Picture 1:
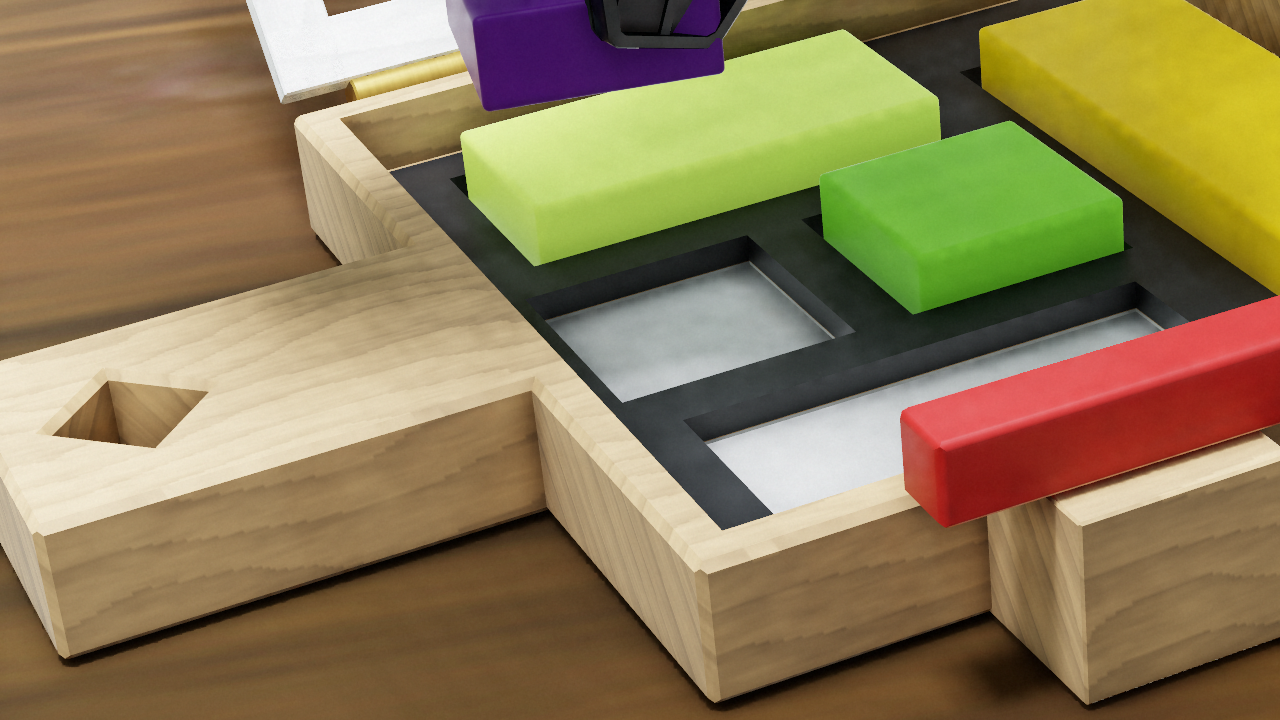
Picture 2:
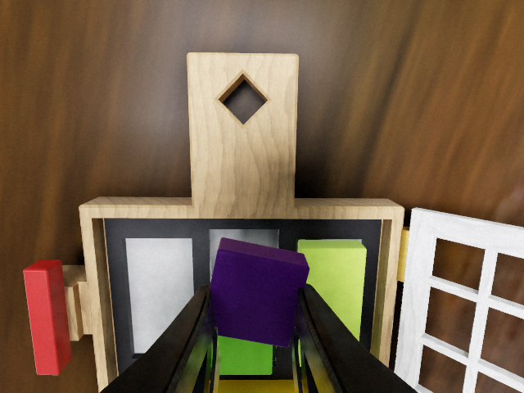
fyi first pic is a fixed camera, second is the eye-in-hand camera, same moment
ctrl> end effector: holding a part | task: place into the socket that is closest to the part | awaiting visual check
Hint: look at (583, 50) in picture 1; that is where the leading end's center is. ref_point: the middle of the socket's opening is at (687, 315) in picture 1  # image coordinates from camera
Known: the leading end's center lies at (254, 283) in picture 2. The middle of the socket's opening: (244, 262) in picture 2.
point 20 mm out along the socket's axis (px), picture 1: (671, 162)
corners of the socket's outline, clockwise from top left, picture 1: (523, 299), (747, 234), (857, 332), (621, 403)
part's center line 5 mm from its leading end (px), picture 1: (579, 9)
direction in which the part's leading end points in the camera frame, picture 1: [0.09, 0.88, 0.46]
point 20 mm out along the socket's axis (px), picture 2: (242, 283)
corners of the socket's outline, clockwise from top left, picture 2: (208, 228), (279, 229), (277, 293), (210, 293)
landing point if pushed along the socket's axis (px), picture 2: (254, 245)
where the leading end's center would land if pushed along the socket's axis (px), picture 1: (614, 316)
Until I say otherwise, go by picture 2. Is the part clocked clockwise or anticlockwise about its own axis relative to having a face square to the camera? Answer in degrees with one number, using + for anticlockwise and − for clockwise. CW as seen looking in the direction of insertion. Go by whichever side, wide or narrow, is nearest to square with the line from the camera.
-13
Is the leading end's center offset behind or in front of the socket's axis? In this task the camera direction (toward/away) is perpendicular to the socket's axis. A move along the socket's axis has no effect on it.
in front
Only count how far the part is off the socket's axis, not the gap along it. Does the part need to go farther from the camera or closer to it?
Farther from the camera, by 7.6 mm.
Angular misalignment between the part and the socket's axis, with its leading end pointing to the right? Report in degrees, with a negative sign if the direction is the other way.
-1
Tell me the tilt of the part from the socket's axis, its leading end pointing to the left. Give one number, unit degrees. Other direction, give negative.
+1
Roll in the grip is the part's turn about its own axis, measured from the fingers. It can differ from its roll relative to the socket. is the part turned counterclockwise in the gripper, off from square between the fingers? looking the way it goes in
no
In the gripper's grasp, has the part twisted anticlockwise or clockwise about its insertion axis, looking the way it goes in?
Clockwise
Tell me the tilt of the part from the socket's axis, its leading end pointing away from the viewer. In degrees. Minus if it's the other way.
-1
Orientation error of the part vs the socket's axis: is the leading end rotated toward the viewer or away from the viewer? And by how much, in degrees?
1° toward
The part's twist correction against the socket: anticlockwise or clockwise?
The twist correction is anticlockwise.
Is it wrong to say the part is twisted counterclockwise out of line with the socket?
Yes
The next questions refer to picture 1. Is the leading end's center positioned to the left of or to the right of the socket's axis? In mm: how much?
8.6 mm left
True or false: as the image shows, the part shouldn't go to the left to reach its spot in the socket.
True
